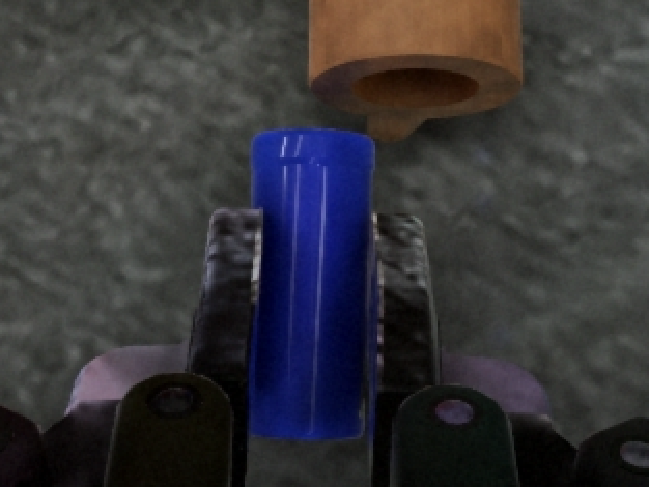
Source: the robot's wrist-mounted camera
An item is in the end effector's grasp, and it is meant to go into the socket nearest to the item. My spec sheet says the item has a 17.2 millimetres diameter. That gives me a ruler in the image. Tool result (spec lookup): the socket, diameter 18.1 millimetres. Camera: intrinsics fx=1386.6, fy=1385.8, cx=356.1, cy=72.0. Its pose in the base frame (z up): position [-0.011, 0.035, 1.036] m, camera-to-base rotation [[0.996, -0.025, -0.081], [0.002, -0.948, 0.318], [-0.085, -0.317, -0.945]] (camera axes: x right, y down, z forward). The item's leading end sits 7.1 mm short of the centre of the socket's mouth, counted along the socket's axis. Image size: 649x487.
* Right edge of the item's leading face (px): (375, 138)
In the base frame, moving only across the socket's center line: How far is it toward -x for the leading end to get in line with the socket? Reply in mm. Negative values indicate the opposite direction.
-14
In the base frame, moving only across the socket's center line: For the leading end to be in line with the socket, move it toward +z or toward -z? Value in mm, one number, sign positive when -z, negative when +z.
1
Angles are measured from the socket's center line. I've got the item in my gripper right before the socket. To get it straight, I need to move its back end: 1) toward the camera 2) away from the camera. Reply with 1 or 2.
1
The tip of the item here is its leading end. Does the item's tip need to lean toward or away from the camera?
It needs to lean away from the camera.
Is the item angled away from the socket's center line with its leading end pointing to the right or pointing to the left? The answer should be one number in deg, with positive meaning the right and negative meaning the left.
1.0
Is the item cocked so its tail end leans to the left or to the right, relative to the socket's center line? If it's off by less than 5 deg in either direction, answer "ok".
ok
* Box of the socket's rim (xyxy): [351, 68, 479, 107]
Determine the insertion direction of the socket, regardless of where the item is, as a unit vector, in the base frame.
[0.00, 1.00, 0.00]
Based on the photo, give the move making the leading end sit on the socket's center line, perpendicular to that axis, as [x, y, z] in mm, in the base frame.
[14.2, 0.0, -1.1]
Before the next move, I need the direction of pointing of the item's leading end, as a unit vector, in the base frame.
[0.03, 0.99, 0.12]
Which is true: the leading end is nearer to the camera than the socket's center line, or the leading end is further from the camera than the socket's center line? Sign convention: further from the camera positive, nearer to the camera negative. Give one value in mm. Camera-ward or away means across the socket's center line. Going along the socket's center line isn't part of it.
0
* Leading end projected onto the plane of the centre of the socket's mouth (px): (314, 88)
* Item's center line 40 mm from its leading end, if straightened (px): (308, 433)
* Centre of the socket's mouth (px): (415, 88)
